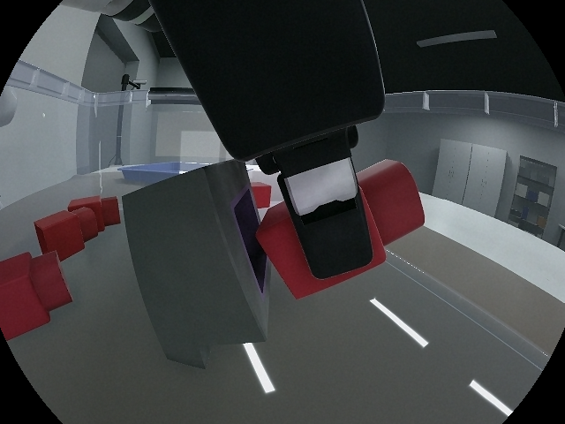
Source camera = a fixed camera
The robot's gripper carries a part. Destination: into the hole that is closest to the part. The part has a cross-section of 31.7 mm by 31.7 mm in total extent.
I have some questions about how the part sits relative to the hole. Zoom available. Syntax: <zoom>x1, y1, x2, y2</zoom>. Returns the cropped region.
<zoom>150, 120, 440, 410</zoom>
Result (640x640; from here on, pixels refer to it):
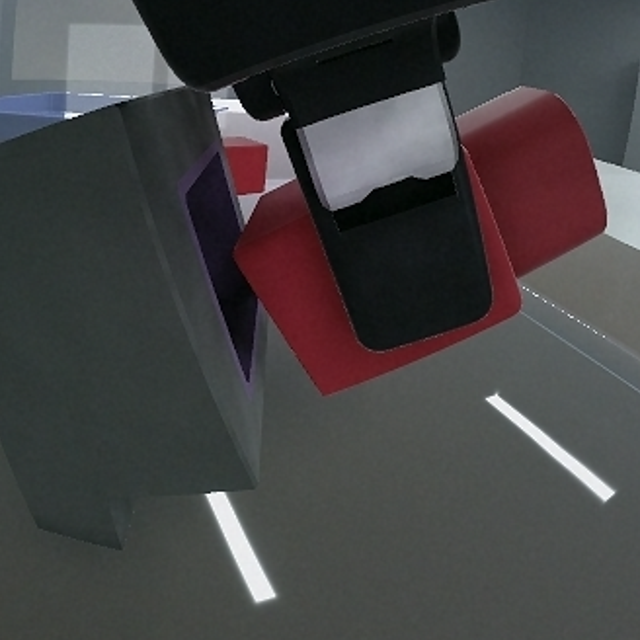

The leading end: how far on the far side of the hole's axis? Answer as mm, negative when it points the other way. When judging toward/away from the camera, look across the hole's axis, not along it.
7.4

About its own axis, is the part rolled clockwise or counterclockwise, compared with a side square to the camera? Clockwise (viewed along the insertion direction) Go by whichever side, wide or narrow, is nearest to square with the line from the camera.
Counterclockwise

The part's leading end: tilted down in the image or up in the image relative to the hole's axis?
Down

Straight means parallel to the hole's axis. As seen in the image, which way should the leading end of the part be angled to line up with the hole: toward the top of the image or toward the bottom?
top

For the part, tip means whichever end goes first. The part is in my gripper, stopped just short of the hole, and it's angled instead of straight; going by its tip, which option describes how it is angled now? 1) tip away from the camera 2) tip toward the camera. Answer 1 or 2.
1

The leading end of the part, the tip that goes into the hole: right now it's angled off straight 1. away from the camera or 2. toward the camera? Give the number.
1

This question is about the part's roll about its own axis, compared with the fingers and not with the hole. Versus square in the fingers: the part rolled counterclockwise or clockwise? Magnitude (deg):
2° clockwise
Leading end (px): [289, 288]
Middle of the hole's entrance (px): [230, 256]
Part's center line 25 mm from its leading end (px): [409, 233]
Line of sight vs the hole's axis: 78°
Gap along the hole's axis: 8.3 mm
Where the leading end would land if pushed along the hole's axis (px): [247, 297]
